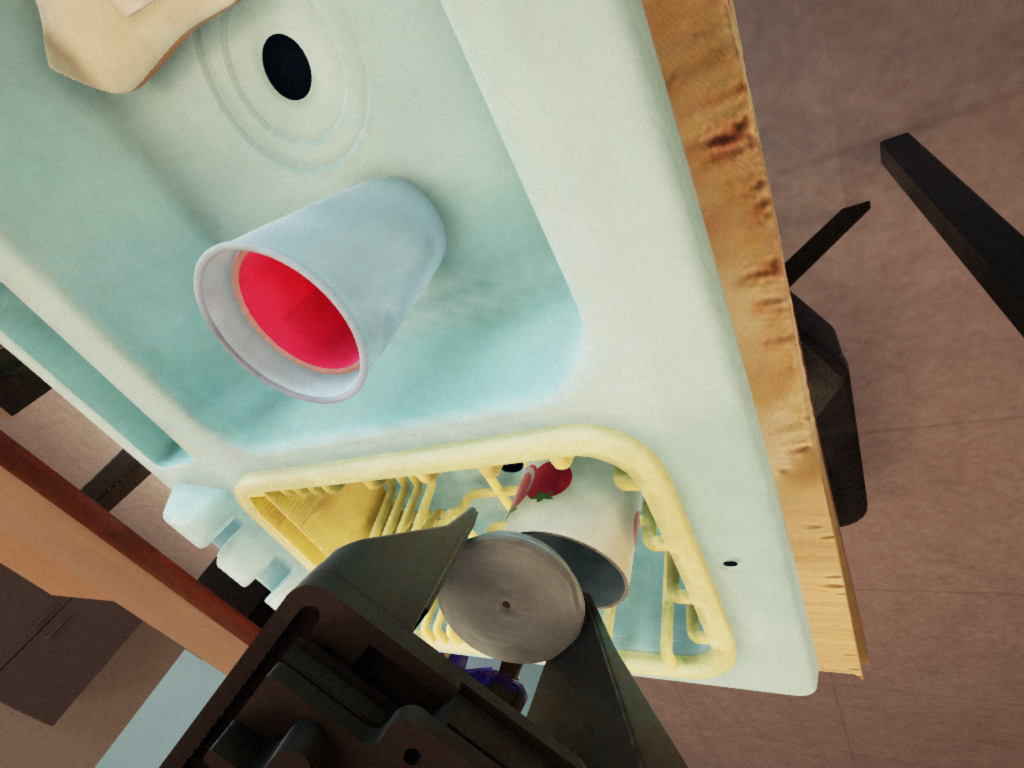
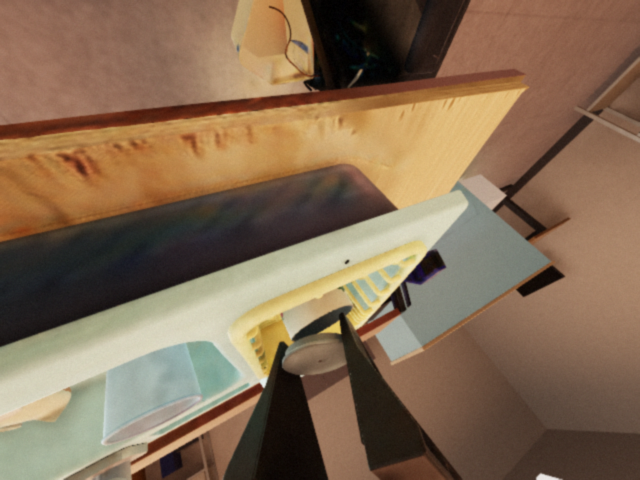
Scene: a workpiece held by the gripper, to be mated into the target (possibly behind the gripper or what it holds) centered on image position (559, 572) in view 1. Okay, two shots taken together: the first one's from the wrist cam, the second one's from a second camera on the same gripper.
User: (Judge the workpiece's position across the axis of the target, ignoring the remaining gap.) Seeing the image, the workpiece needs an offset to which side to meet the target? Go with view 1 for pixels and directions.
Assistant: The right
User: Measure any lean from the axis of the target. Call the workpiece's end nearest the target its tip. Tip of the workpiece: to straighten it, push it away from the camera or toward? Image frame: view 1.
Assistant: Toward
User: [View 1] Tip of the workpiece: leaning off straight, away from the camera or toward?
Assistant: Away
